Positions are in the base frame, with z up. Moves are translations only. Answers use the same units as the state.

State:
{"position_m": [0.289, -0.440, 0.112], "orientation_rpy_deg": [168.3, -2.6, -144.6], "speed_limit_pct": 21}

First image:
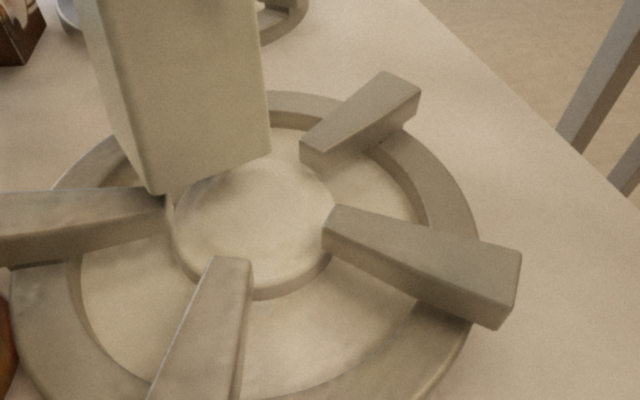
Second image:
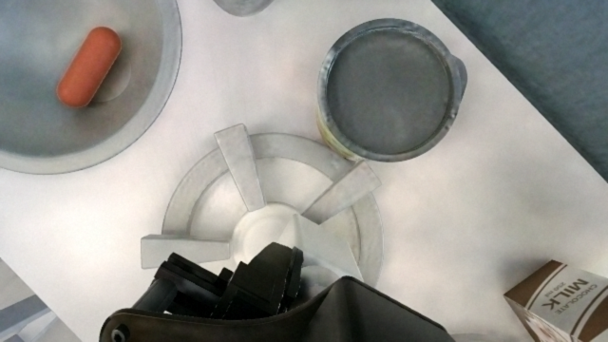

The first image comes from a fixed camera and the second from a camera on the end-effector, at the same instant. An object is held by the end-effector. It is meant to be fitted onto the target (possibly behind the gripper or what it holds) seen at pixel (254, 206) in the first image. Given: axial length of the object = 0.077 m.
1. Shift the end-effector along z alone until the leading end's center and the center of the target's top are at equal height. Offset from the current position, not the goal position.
[0.000, 0.000, -0.016]
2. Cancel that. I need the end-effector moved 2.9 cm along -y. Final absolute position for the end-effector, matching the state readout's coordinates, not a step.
[0.289, -0.469, 0.112]
